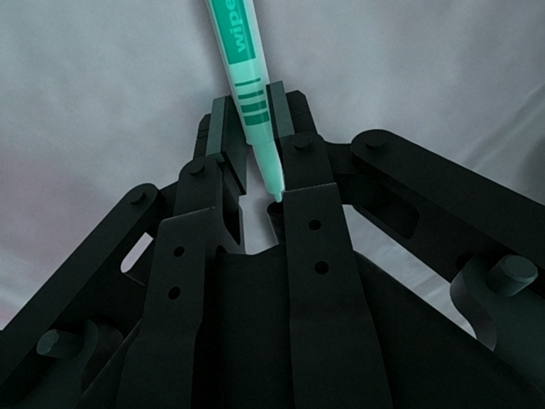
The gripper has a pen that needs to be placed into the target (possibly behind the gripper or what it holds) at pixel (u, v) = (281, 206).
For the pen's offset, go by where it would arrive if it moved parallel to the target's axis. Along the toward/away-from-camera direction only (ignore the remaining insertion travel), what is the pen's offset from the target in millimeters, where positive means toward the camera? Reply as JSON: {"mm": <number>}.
{"mm": -2.1}
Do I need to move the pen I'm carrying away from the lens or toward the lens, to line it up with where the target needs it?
I need to move it toward the lens.
